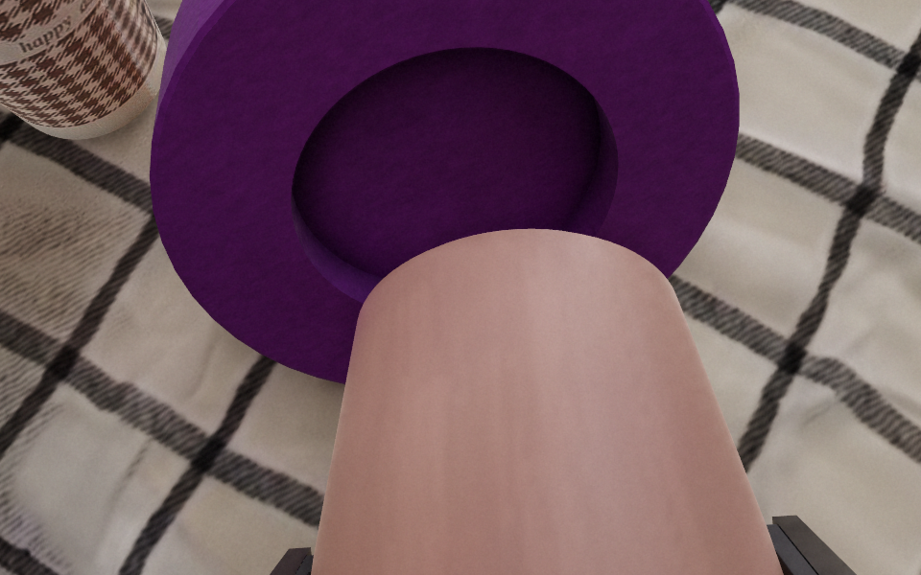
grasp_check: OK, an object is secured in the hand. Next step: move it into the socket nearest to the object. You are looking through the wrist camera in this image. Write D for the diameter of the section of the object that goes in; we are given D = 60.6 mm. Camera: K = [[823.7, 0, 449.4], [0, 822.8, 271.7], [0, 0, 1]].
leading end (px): x=516, y=327
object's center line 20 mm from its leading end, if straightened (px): x=544, y=412
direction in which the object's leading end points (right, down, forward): [-0.03, -0.78, 0.63]
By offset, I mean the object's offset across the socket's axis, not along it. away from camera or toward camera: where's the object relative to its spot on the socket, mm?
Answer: away from camera, 16 mm
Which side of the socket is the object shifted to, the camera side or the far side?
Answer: The far side, 16 mm.
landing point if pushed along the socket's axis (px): x=492, y=255
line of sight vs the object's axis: 55°
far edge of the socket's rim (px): x=495, y=308
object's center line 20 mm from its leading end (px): x=525, y=423
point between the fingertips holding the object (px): x=539, y=573
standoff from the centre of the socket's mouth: 2.1 cm
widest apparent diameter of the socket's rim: 333 px
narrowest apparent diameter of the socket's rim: 262 px
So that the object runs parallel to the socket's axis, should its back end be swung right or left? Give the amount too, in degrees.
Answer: 11° right
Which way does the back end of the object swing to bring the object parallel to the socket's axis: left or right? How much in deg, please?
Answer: 11° right
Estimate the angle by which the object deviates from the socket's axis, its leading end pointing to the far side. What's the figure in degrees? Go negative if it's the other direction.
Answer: -6
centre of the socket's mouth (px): x=459, y=199
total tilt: 13°
